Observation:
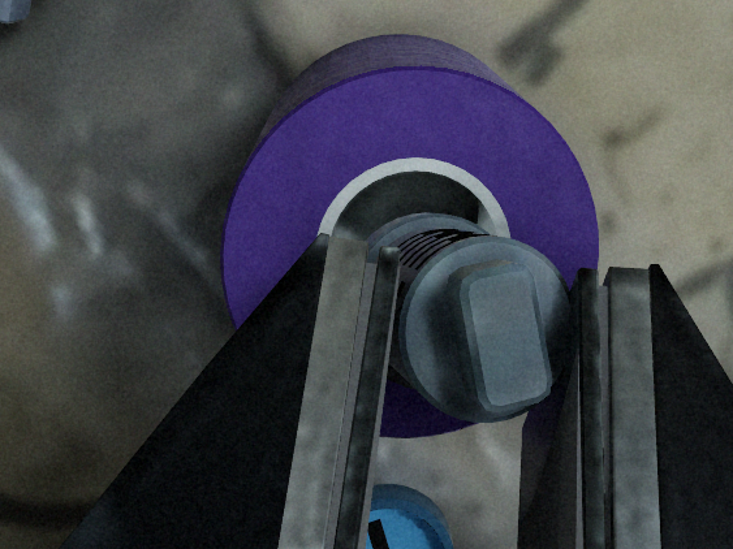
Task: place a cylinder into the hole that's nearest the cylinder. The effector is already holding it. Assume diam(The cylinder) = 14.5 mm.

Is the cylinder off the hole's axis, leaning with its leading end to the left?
yes
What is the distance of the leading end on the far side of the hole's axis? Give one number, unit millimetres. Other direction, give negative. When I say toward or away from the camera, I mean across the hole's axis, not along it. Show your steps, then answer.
Leading end at [424, 296], hole at [414, 255]
Gap along the axis ≈ 4.0 mm
Pushed straight in, it lands at [422, 284]
Its miss has a component of 30.3 px further from the camera
Scale that way ≈ 10.79 px/mm
Offset = 30.3 / 10.79 = 2.8 mm
Final answer: 2.8
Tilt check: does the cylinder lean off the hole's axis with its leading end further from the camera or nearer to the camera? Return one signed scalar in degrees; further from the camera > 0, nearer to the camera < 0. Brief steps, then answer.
Leading end at [424, 296]
30 mm back along its center line: [504, 336]
If it were straight, that would be at [451, 428]
The difference has a component of 73.4 px nearer to the camera
At about 15.17 px/mm, that's 73.4 / 15.17 = 4.8 mm
Its tail end leans asin(4.8 / 30) = 9° that way, so its leading end points further from the camera
Final answer: 9
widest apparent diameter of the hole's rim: 173 px
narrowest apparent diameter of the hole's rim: 165 px
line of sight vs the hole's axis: 14°
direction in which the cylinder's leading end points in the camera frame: [-0.26, 0.13, 0.96]
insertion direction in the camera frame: [-0.15, -0.05, 0.99]
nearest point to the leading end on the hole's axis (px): [416, 266]
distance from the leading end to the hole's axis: 2.8 mm
